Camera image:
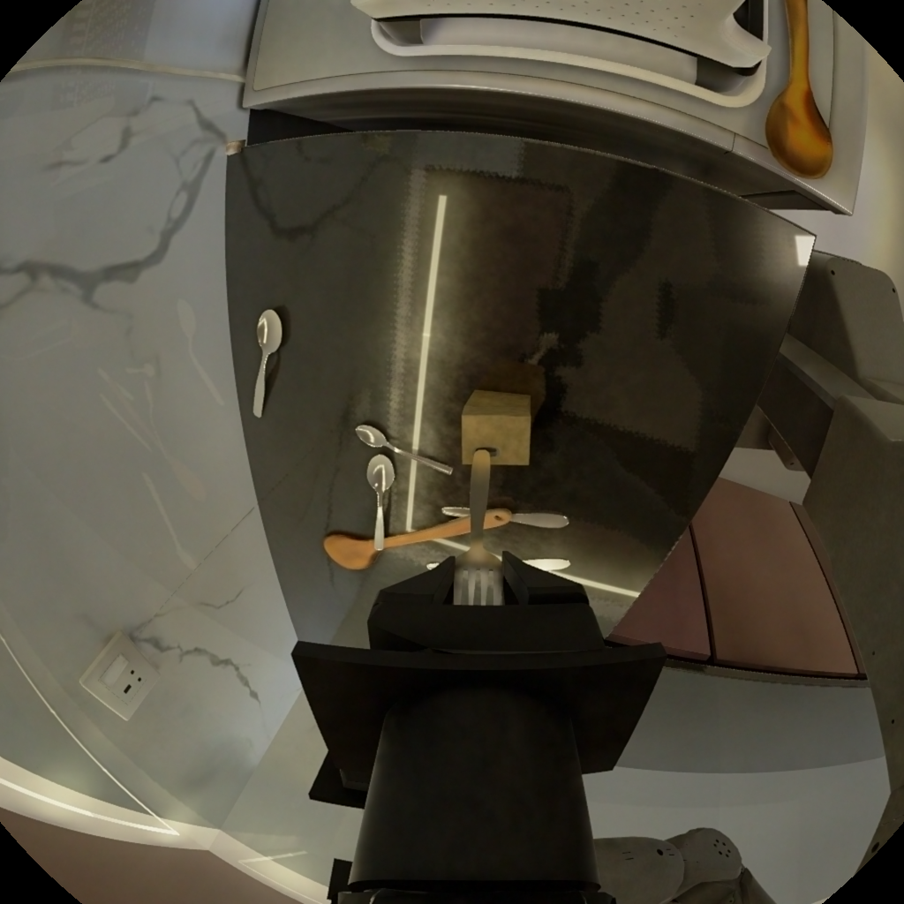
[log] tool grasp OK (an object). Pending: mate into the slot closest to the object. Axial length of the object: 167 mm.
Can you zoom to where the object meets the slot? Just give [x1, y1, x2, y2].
[430, 380, 530, 480]
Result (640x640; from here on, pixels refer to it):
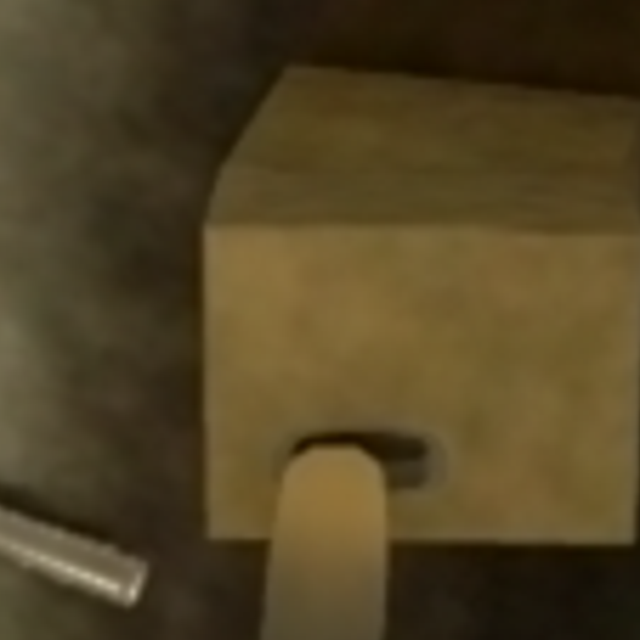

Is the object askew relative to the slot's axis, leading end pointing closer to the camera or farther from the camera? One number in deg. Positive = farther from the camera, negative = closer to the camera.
-13

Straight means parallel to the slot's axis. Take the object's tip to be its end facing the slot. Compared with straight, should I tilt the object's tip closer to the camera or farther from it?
Farther from the camera.

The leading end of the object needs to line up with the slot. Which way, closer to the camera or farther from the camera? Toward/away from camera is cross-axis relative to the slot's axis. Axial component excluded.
Farther

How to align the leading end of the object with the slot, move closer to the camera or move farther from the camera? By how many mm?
Farther, 3.1 mm

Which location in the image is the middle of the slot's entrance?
[360, 462]

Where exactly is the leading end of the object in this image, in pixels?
[334, 450]

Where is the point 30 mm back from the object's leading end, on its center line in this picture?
[331, 584]

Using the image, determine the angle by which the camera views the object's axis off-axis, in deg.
30°

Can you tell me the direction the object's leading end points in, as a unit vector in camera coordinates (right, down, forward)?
[0.08, -0.50, 0.86]

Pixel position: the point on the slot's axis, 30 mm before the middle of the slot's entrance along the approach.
[359, 542]

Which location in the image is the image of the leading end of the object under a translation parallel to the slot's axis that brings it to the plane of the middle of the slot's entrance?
[335, 437]
